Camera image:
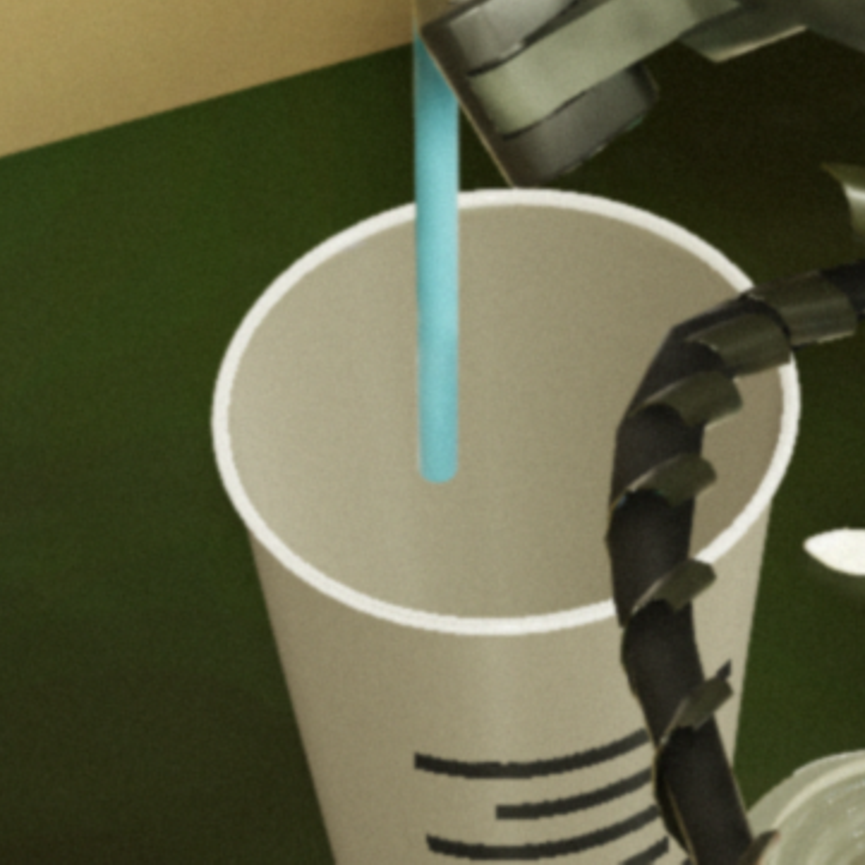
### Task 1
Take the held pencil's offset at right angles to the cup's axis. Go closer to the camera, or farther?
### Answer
Farther.
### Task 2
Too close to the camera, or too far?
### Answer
Too close.
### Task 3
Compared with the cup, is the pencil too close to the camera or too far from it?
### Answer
Too close
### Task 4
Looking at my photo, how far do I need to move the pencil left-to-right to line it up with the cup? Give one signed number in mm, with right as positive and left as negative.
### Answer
+12 mm
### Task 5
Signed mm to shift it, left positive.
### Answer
-12 mm
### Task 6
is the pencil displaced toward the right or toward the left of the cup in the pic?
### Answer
toward the left
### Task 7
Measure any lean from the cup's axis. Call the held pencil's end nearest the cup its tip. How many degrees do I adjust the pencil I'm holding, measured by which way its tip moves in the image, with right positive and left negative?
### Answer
3°
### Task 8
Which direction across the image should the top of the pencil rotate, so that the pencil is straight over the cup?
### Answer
Left
